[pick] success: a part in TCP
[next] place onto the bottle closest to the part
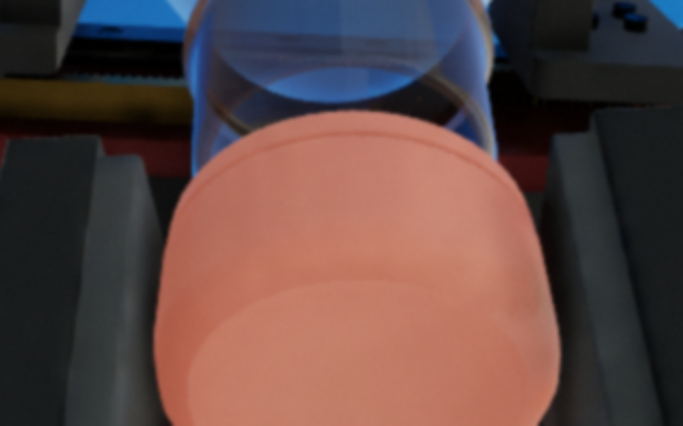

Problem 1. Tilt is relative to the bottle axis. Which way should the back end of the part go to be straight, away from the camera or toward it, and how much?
Away from the camera, 4 degrees.
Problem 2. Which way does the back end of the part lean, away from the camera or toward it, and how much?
Toward the camera, 4 degrees.
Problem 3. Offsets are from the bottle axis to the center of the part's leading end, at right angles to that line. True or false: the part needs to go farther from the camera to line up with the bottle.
False
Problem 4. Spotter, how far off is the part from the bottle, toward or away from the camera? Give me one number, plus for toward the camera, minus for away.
-4 mm
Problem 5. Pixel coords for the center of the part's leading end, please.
[350, 244]
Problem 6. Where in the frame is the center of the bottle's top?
[344, 168]
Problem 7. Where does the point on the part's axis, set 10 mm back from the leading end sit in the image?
[354, 342]
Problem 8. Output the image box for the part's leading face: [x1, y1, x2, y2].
[170, 105, 532, 361]
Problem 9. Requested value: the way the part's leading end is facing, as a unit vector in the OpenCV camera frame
[0.01, -0.57, 0.82]
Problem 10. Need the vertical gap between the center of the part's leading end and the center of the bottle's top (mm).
5 mm
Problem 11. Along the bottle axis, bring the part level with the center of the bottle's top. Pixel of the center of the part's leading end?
[347, 199]
